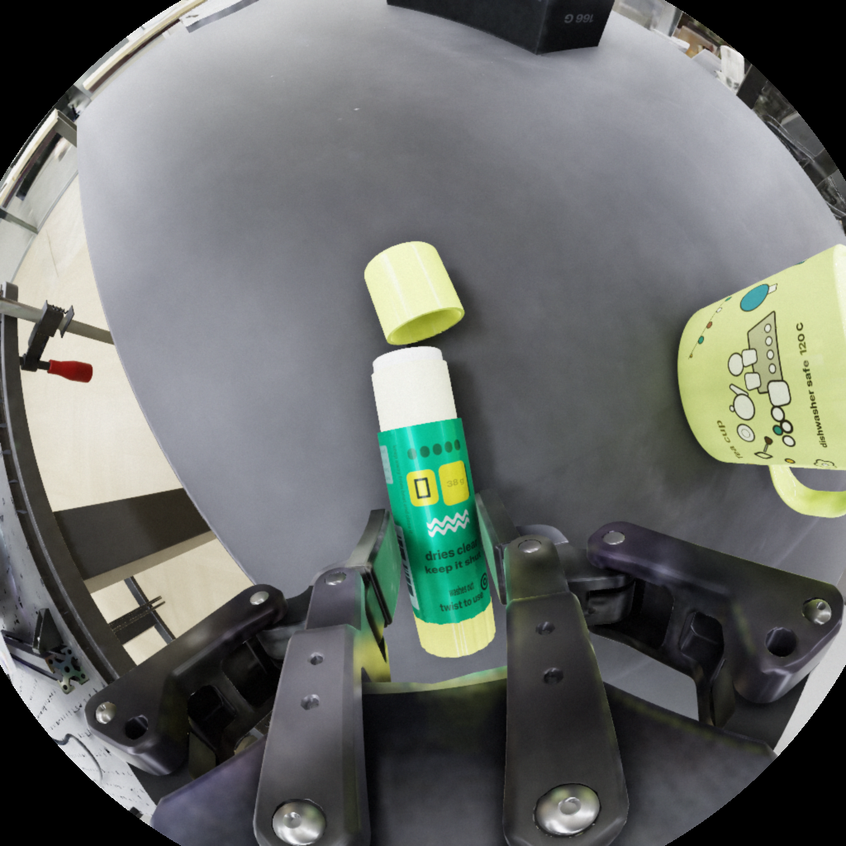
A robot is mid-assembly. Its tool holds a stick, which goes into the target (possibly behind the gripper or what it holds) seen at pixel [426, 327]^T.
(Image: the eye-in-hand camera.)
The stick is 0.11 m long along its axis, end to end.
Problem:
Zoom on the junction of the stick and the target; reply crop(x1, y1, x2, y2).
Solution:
crop(310, 260, 690, 640)
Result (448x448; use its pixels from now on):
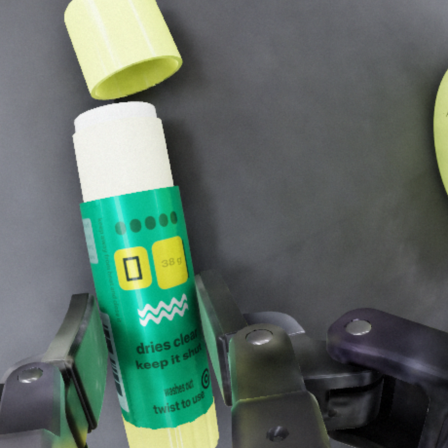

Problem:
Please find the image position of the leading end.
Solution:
[114, 113]

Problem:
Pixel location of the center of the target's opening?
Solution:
[137, 79]

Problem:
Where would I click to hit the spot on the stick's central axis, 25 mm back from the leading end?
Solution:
[128, 194]

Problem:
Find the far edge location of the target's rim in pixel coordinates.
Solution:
[139, 90]

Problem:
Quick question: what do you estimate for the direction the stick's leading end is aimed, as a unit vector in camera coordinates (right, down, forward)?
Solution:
[-0.18, -0.98, 0.04]

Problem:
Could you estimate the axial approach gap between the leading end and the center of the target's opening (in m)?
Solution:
0.0086

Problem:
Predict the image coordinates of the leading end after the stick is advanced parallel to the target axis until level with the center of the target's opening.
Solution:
[104, 88]

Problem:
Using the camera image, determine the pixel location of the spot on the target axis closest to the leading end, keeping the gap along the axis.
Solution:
[146, 103]

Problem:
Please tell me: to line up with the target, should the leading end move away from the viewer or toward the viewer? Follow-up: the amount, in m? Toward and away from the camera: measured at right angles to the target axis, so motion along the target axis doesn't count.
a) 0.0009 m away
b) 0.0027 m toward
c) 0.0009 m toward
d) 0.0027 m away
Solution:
d

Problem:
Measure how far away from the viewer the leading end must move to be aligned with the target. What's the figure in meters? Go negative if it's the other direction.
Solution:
0.0027

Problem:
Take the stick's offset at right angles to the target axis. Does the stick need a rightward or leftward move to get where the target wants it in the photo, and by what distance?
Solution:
Rightward, 10.4 mm

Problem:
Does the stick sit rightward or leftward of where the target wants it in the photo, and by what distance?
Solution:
Leftward, 10.4 mm

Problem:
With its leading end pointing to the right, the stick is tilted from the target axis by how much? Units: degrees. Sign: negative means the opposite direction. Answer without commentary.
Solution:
10.0

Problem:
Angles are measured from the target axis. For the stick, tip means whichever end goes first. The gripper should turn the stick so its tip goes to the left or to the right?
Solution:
So the tip goes to the left.
